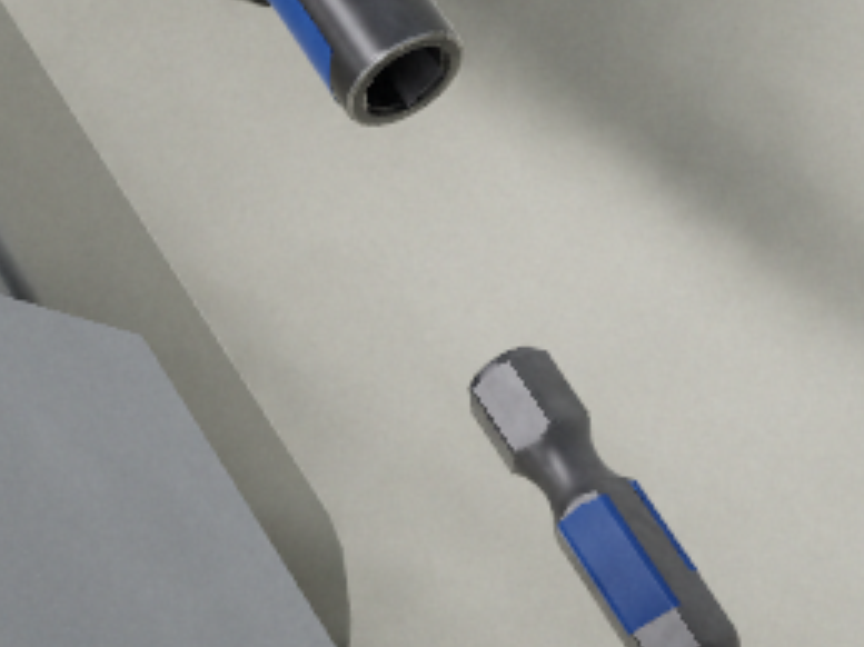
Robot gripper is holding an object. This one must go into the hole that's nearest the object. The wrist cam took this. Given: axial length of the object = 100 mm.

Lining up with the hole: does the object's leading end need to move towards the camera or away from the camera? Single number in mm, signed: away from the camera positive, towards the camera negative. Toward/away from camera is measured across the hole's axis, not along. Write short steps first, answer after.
Leading end at (501, 369), hole at (407, 81)
Gap along the axis ≈ 22.7 mm
Pushed straight in, it lands at (346, 139)
Its miss has a component of 14.1 px away from the camera
Scale that way ≈ 6.54 px/mm
Offset = 14.1 / 6.54 = 2.2 mm
Final answer: -2.2
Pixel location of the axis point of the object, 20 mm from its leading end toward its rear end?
(652, 595)
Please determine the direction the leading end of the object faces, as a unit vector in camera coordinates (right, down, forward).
[-0.53, -0.73, 0.43]
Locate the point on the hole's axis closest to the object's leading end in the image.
(566, 310)
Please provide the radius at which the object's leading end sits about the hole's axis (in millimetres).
6.6 mm
